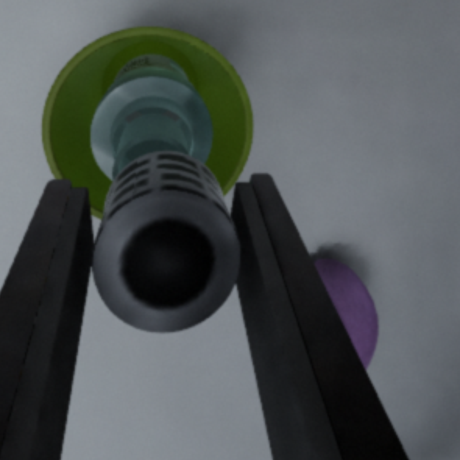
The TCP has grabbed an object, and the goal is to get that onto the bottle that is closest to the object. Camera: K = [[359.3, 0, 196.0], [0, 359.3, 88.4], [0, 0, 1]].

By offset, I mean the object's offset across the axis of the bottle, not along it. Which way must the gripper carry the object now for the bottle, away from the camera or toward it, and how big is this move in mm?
Toward the camera, 6 mm.

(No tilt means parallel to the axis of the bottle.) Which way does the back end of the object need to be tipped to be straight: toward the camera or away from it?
The back end needs to be tipped away from the camera.
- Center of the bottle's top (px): (153, 173)
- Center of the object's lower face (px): (165, 209)
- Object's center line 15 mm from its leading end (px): (167, 240)
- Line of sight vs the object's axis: 22.0°
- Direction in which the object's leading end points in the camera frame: [-0.11, -0.06, 0.99]
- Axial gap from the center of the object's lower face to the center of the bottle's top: 7 mm
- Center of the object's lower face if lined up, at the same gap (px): (153, 186)
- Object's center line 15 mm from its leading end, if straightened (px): (168, 248)
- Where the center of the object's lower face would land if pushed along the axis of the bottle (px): (163, 194)
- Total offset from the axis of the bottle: 6 mm
